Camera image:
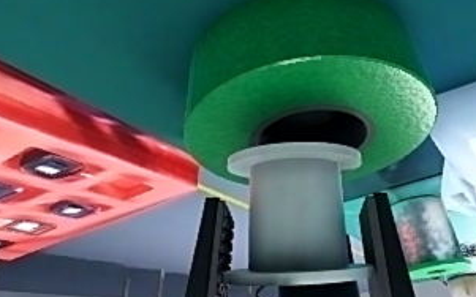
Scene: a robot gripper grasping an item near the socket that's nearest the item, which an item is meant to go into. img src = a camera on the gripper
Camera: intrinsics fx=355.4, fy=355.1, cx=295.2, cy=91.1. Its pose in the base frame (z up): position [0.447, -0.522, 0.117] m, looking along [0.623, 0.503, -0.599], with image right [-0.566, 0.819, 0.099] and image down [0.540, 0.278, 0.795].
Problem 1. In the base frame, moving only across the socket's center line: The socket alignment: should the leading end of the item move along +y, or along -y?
+y
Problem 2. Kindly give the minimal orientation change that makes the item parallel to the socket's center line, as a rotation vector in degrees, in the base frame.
[5, -13, 0]
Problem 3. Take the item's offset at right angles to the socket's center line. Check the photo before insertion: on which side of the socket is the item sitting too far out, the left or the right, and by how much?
The left, 8 mm
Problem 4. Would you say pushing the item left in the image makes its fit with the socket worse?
Yes
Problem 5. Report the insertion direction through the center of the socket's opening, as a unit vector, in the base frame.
[0.00, 0.00, -1.00]
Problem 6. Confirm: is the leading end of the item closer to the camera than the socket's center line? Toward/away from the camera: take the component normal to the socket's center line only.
yes
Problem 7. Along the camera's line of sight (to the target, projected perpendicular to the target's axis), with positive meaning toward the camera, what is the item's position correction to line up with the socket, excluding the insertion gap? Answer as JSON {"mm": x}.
{"mm": -23}
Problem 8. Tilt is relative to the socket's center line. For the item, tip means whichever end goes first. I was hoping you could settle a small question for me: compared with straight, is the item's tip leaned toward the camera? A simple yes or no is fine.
Yes
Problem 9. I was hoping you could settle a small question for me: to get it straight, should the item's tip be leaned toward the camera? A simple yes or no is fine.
No
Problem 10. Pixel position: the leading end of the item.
(294, 160)
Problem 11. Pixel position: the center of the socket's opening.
(312, 140)
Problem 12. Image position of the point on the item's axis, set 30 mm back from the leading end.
(297, 246)
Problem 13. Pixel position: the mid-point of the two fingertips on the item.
(296, 201)
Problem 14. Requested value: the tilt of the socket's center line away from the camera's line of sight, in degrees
61°
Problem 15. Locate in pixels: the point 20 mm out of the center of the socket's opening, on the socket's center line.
(318, 181)
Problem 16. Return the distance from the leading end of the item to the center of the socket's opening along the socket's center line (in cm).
2.0 cm
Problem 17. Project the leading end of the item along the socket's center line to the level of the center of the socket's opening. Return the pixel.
(289, 116)
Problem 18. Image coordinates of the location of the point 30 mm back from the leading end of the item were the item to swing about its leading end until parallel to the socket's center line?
(303, 243)
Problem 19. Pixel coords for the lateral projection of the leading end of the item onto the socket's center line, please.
(318, 181)
